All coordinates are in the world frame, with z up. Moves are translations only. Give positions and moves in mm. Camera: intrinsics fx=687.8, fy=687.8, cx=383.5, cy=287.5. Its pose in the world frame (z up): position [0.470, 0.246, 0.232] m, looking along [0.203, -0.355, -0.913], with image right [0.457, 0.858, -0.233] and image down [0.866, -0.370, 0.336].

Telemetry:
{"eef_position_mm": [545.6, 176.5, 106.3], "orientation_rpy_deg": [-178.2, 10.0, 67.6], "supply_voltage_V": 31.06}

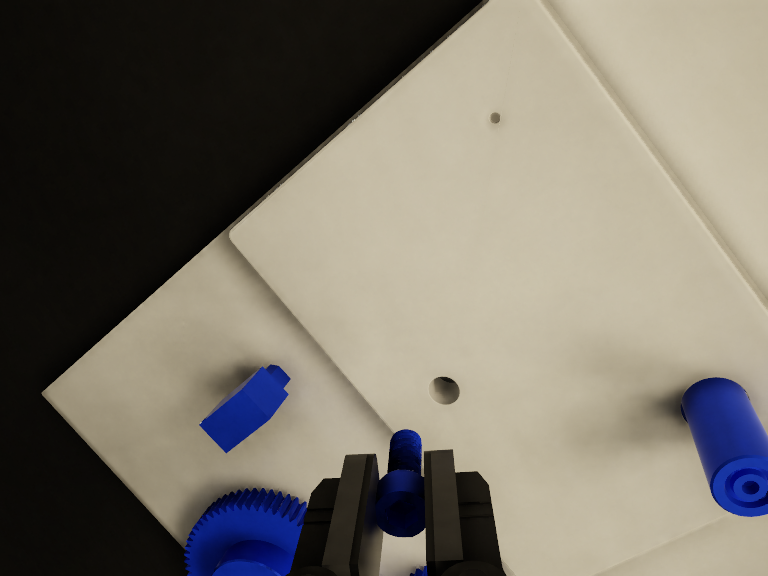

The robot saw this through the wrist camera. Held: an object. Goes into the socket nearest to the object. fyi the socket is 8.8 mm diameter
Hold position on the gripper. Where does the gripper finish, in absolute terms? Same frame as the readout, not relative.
[545.6, 176.5, 106.3]
